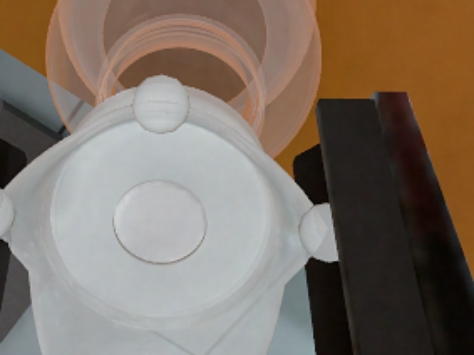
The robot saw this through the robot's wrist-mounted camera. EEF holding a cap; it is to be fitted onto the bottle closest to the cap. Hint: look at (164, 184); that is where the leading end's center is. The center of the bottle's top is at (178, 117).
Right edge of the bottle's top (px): (262, 124)
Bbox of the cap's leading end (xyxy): [60, 83, 268, 277]
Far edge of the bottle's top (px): (172, 191)
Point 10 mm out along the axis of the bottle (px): (177, 138)
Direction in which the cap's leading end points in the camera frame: [0.02, -0.22, 0.98]
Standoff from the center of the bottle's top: 21 mm
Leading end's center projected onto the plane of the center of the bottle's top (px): (169, 133)
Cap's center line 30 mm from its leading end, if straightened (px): (153, 301)
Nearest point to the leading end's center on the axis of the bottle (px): (175, 166)
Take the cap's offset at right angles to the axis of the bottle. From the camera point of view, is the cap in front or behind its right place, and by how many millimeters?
Behind, 4 mm
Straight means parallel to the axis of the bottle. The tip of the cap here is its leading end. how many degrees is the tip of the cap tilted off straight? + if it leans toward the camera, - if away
-7°
